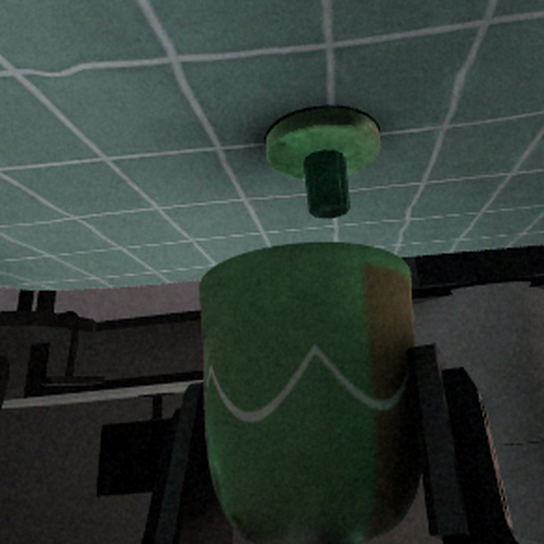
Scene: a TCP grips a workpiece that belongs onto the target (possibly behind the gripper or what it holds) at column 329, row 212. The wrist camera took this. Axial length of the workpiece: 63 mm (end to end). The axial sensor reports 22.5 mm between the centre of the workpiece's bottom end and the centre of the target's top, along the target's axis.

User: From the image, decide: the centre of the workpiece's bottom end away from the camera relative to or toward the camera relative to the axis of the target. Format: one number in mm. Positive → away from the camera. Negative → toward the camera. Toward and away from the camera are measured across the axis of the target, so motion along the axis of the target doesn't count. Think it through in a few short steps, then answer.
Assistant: Leading end at [305, 282], target at [329, 212]
Gap along the axis ≈ 22.5 mm
Pushed straight on, it lands at [300, 211]
Its miss has a component of 3.9 px toward the camera
Scale that way ≈ 1.17 px/mm
Offset = 3.9 / 1.17 = 3.3 mm
Final answer: -3.3
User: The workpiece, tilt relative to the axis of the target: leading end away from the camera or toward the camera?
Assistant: away
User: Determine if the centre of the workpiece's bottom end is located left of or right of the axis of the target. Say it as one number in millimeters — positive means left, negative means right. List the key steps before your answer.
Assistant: Leading end at [305, 282], target at [329, 212]
Gap along the axis ≈ 22.5 mm
Pushed straight on, it lands at [300, 211]
Its miss has a component of 29.0 px left
Scale that way ≈ 3.18 px/mm
Offset = 29.0 / 3.18 = 9.1 mm
Final answer: 9.1
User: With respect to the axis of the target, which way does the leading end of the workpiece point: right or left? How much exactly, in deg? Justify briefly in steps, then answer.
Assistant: Leading end at [305, 282]
50 mm back along its center line: [320, 480]
If it were straight, that would be at [321, 477]
The difference has a component of 0.1 px left
At about 4.05 px/mm, that's 0.1 / 4.05 = 0.0 mm
Its rear end leans asin(0.0 / 50) = 0° that way
Final answer: 0 degrees
